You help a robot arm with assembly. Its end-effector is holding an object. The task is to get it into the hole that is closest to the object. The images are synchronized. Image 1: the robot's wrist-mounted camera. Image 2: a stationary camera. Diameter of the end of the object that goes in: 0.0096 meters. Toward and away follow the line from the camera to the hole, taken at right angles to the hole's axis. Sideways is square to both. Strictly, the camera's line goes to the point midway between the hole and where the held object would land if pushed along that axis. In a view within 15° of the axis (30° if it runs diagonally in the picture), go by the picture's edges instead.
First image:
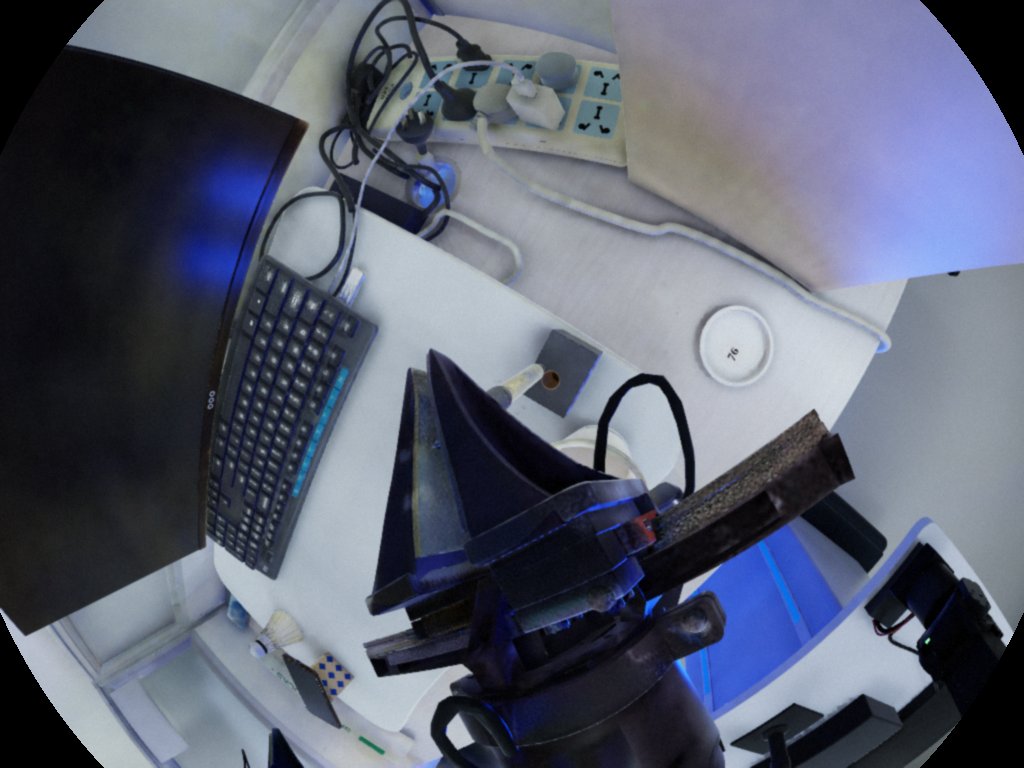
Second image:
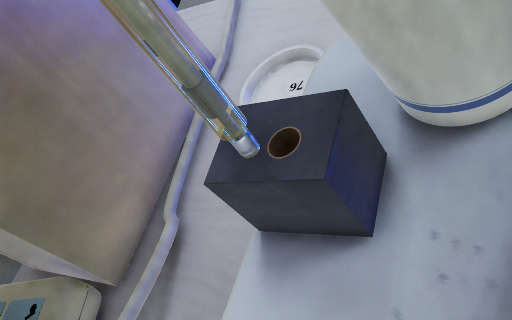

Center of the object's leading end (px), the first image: (539, 368)
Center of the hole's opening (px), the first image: (550, 380)
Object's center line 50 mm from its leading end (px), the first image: (517, 384)
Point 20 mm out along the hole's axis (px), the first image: (543, 384)
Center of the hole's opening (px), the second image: (283, 142)
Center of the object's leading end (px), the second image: (251, 150)
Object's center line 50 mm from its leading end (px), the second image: (144, 21)
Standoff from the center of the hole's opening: 8.5 mm
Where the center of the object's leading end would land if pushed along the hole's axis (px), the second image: (265, 164)
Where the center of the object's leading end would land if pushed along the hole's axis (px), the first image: (542, 367)

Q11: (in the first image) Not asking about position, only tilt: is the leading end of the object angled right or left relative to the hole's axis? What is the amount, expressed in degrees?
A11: Left, 1°

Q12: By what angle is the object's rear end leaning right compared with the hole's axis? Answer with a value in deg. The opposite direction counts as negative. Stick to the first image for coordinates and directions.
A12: +1

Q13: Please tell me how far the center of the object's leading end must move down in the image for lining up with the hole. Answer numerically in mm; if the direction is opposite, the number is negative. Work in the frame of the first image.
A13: +7.7

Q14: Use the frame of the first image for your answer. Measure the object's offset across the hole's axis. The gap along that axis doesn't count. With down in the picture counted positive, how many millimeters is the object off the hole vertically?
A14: -7.7 mm

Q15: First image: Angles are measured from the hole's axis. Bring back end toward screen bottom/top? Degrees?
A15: Toward screen top, 3°

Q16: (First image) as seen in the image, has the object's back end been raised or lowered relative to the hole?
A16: it's been lowered.

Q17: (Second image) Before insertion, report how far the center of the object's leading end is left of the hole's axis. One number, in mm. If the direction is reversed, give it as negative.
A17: +9.1

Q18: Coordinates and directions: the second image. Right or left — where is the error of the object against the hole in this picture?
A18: Left

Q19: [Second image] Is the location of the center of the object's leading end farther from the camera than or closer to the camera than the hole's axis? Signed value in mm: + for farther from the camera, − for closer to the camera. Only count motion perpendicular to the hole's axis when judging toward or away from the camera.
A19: -1.9

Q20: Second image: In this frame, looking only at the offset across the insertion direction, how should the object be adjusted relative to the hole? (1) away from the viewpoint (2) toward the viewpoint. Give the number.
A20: 1
